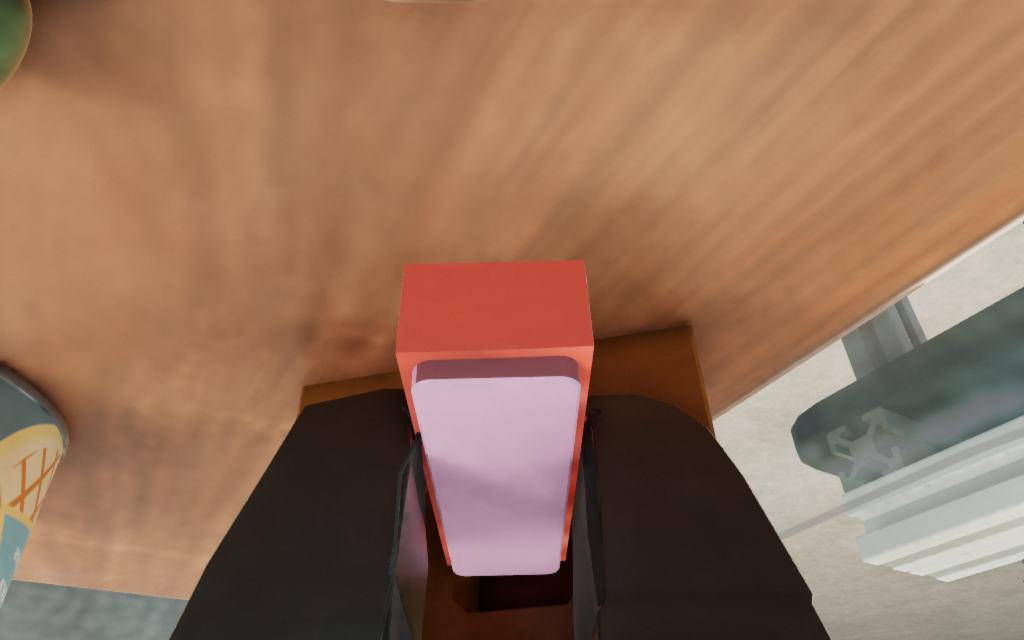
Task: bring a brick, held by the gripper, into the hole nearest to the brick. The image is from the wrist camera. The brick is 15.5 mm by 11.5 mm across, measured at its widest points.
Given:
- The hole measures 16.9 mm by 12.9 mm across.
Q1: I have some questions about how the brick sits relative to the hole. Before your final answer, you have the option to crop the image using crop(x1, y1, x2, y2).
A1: crop(190, 190, 640, 640)
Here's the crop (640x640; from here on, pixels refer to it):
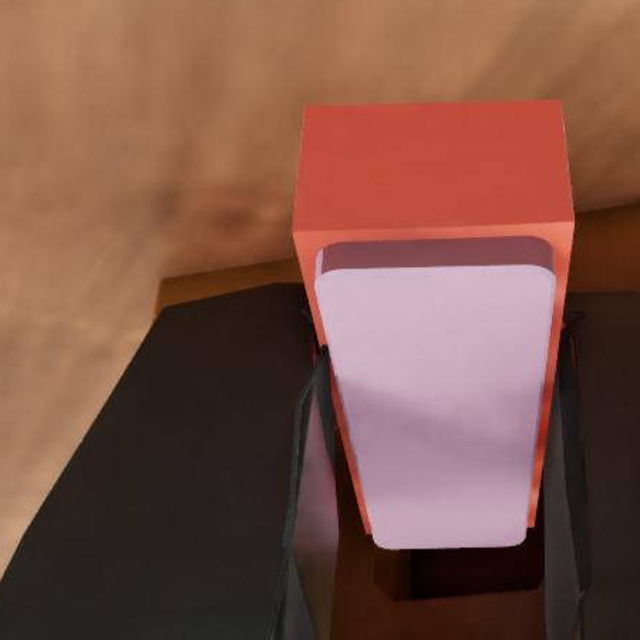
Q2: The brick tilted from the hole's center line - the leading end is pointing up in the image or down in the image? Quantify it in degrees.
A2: Down, 1°
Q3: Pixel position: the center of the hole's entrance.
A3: (459,525)
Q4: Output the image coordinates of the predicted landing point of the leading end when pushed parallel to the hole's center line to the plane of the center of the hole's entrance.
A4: (457,502)
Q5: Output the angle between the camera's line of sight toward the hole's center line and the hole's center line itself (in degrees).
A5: 23°
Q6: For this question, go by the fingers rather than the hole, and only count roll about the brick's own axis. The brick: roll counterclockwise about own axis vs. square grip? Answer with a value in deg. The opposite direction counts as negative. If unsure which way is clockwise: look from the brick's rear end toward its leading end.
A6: 1
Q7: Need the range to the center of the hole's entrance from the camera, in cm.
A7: 10.1 cm
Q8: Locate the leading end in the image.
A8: (449,491)
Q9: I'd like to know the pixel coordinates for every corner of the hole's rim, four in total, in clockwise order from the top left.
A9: (376,469), (541,450), (551,587), (372,603)
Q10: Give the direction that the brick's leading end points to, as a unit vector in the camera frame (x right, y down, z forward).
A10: [0.01, 0.62, 0.79]
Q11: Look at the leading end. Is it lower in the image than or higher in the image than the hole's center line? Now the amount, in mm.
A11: Higher, 2.2 mm
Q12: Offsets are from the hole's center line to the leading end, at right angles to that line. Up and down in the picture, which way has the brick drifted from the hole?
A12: Up
